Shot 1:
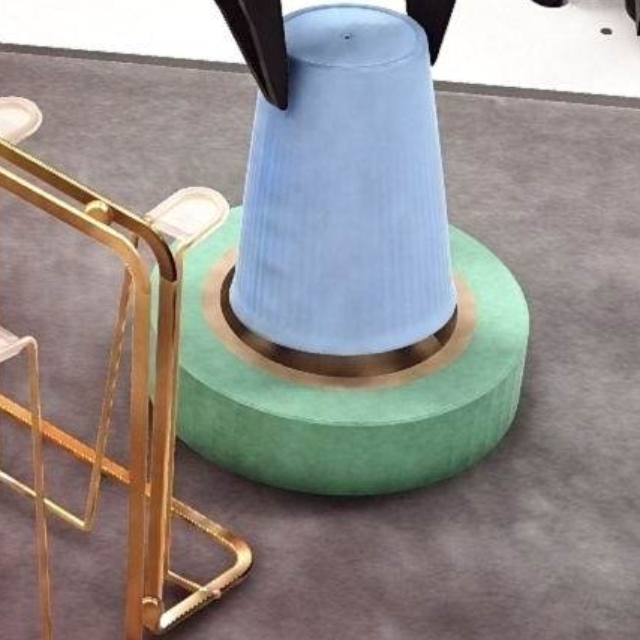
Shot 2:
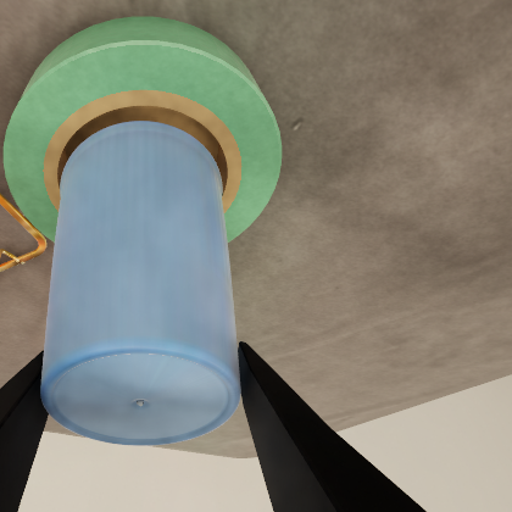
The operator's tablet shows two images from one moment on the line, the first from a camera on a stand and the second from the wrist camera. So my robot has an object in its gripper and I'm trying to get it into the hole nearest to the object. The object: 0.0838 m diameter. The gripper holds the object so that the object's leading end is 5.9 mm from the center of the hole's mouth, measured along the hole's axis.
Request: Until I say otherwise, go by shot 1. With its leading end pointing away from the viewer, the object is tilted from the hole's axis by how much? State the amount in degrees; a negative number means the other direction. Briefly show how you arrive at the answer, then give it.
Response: Leading end at (343, 297)
50 mm back along its center line: (344, 177)
If it were straight, that would be at (354, 186)
The difference has a component of 8.5 px away from the viewer
At about 1.56 px/mm, that's 8.5 / 1.56 = 5.4 mm
Its back end leans asin(5.4 / 50) = 6° that way, so its leading end points toward the viewer
Answer: -6

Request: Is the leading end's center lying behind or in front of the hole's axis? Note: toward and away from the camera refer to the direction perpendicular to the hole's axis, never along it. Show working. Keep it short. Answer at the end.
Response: Shot 1: leading end at (343, 297), hole at (339, 303)
Shot 2: leading end at (141, 197), hole at (142, 184)
Let g be the gap along the axis, d the offset away from shot 1's camera, and s the offset to the right in shot 1
s ≈ 1.3 mm
In shot 1 it looks 2.4 mm out along the axis: 0.8 g + 0.6 d = 2.4
In shot 2 it looks 6.8 mm out along the axis: 0.62 g - 0.67 d + 0.4 s = 6.8
Solving: g = 5.9 mm, d = -3.9 mm
Answer: in front
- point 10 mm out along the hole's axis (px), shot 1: (341, 281)
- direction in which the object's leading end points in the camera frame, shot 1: [-0.02, 0.87, 0.50]
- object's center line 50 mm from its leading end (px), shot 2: (140, 264)
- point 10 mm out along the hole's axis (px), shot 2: (142, 196)
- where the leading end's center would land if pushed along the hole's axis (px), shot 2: (141, 190)
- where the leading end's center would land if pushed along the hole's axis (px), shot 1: (341, 310)
